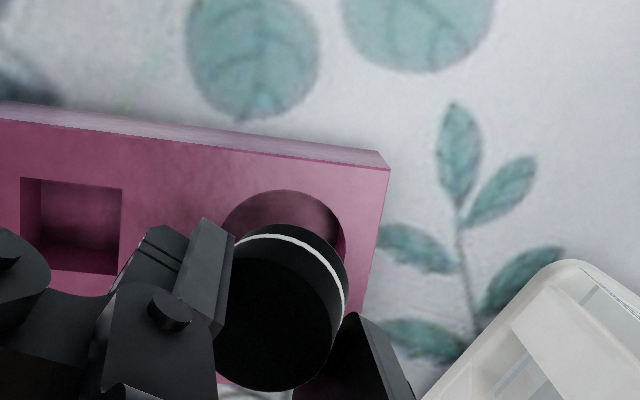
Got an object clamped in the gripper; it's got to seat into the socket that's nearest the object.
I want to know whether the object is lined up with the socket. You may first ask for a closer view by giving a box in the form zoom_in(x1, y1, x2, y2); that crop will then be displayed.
zoom_in(180, 110, 470, 400)
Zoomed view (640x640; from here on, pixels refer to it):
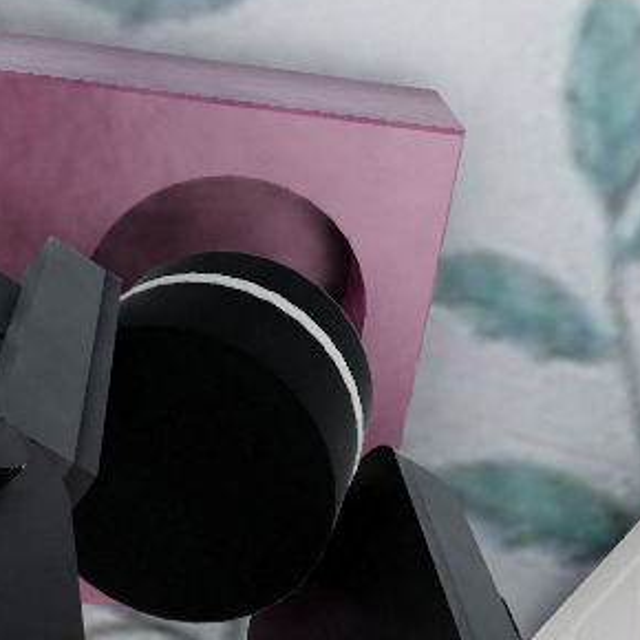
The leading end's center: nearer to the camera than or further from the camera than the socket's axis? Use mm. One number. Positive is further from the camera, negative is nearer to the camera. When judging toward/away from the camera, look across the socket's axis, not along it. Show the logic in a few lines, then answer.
Leading end at (240, 374), socket at (224, 311)
Gap along the axis ≈ 7.4 mm
Pushed straight in, it lands at (236, 340)
Its miss has a component of 30.9 px further from the camera
Scale that way ≈ 8.96 px/mm
Offset = 30.9 / 8.96 = 3.4 mm
Answer: 3.4
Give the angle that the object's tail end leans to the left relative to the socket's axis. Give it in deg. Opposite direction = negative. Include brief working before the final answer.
Leading end at (240, 374)
20 mm back along its center line: (172, 480)
If it were straight, that would be at (250, 484)
The difference has a component of 78.4 px to the left
At about 12.16 px/mm, that's 78.4 / 12.16 = 6.4 mm
Its tail end leans asin(6.4 / 20) = 19° that way, so its leading end points to the right
Answer: 19
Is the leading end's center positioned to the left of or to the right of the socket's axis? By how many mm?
1.0 mm right
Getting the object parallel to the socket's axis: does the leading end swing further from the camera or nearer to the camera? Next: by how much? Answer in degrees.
1 degree nearer
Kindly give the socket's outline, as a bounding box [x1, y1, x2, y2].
[80, 175, 365, 437]
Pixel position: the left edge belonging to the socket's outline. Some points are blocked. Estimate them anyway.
(80, 324)
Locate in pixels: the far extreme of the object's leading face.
(249, 495)
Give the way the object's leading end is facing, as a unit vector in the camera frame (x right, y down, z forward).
[0.23, -0.32, 0.92]
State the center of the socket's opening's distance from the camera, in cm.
13.3 cm
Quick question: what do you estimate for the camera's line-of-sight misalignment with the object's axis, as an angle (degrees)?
31
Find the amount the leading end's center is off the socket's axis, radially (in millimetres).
3.6
